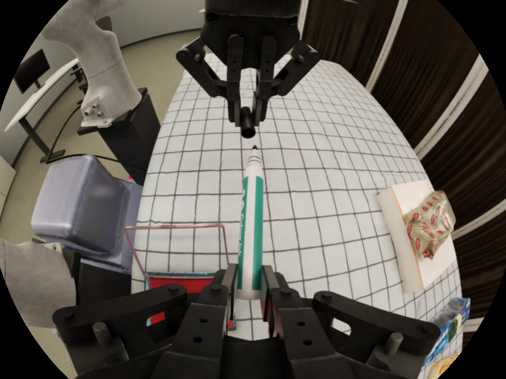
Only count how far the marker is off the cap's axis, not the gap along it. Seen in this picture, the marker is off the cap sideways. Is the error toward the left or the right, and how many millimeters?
Toward the right, 4.7 mm

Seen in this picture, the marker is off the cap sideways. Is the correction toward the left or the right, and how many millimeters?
Toward the left, 4.7 mm

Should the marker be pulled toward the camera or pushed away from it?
pushed

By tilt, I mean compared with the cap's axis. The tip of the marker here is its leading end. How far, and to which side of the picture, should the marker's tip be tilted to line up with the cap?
8° to the left
